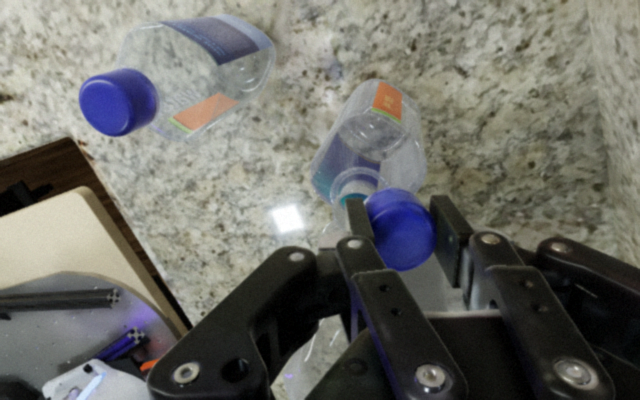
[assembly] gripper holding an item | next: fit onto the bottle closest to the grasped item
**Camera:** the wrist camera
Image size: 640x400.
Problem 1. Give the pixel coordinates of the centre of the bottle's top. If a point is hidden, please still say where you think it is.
[357, 212]
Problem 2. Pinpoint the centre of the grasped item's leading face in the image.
[390, 220]
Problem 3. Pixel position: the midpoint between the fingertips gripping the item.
[394, 218]
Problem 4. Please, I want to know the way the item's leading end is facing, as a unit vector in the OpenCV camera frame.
[-0.01, -0.27, 0.96]
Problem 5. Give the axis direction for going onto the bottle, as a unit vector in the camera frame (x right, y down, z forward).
[0.19, -0.45, 0.88]
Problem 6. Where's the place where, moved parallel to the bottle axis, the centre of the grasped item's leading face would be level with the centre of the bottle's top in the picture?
[391, 205]
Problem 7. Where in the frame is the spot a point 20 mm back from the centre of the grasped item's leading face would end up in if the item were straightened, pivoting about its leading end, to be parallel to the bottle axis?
[389, 244]
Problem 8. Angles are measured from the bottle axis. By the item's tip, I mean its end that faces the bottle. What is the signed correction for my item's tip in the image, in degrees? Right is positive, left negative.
10.3°
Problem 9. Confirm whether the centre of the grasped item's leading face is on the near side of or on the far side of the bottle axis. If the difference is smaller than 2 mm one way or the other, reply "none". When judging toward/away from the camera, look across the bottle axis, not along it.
Near side
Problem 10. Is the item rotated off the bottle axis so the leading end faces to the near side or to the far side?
Far side
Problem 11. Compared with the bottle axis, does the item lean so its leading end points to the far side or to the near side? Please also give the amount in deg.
Far side, 12.0 degrees
